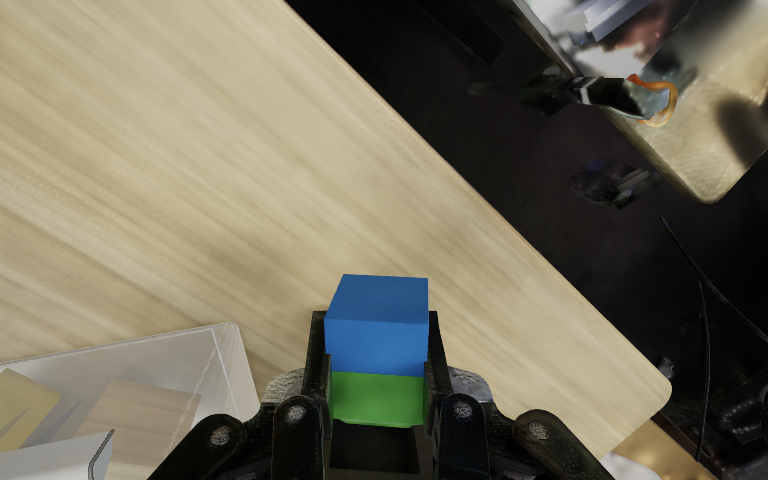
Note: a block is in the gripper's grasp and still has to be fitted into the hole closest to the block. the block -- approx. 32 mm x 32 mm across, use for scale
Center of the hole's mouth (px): (374, 434)
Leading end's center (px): (380, 398)
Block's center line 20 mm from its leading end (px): (380, 354)
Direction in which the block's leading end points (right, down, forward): [-0.01, 0.94, 0.35]
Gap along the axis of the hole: 17.7 mm
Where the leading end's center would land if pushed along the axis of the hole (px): (373, 434)

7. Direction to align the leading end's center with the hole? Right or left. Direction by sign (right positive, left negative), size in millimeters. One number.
0.1

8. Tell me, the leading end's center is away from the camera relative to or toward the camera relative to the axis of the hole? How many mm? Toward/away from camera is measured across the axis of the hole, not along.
0.4 mm toward

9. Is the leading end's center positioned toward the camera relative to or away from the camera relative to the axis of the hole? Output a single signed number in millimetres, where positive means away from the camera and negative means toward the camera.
-0.4

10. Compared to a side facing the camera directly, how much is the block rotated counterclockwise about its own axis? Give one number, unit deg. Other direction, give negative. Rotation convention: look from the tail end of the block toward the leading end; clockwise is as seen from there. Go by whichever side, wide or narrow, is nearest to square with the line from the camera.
-6

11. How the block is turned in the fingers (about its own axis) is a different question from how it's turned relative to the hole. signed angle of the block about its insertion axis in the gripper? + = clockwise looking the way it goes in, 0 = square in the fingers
+7°

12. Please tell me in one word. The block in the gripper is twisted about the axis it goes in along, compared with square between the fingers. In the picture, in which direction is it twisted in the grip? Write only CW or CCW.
CW

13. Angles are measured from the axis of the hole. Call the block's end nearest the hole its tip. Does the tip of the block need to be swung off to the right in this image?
No.

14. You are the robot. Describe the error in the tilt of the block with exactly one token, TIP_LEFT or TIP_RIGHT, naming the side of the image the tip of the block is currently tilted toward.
TIP_RIGHT

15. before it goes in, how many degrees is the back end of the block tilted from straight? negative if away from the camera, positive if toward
+2°

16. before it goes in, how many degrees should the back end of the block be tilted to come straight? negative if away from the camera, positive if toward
-2°

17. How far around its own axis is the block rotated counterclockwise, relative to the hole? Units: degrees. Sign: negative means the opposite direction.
-8
